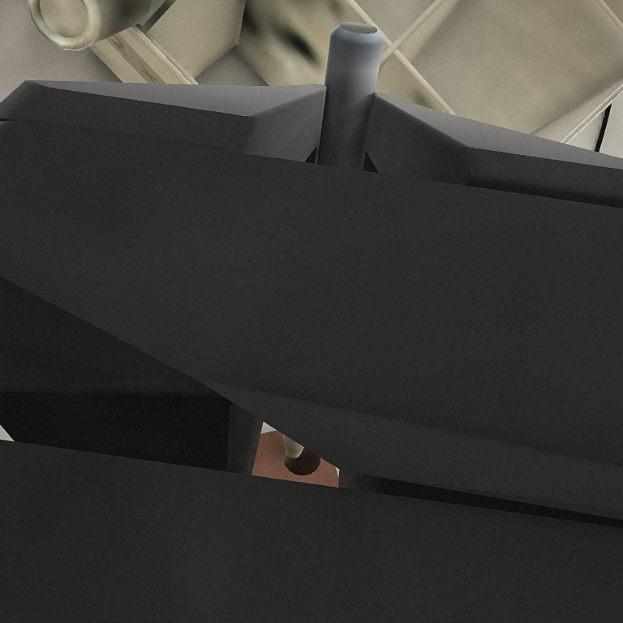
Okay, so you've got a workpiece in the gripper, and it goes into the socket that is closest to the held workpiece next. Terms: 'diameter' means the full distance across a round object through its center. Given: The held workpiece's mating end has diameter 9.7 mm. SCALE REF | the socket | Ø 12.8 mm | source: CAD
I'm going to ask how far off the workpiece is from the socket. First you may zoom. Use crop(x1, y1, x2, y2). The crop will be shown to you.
crop(240, 400, 340, 500)
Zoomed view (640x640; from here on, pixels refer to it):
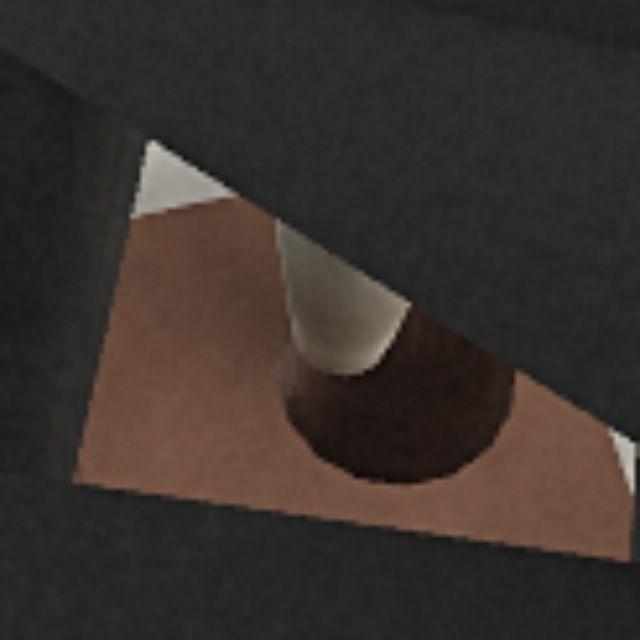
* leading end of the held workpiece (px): (341, 334)
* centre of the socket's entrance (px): (396, 373)
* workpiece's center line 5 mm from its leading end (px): (349, 279)
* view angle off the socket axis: 27.9 degrees
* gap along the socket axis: 3.2 mm
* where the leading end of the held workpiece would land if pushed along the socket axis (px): (336, 362)
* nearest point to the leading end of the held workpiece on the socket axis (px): (401, 344)
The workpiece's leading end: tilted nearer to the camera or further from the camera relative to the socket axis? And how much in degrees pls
5.3 degrees nearer
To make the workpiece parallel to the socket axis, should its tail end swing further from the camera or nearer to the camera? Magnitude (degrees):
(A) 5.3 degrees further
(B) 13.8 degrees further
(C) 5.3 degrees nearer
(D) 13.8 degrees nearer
C
